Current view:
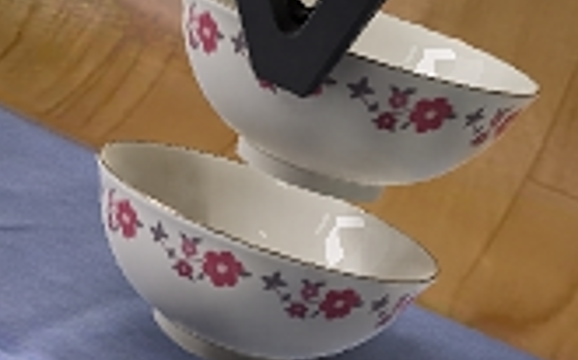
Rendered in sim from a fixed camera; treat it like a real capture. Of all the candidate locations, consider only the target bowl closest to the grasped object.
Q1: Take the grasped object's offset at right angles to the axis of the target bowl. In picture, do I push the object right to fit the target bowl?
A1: No
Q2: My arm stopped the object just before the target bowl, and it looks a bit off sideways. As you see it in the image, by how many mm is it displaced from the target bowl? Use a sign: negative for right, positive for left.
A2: -6.3 mm
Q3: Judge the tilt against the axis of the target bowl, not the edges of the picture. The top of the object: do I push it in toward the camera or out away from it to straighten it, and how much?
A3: Out away from the camera, 3 degrees
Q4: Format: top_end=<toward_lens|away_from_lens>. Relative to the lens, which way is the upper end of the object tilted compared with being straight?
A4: top_end=toward_lens
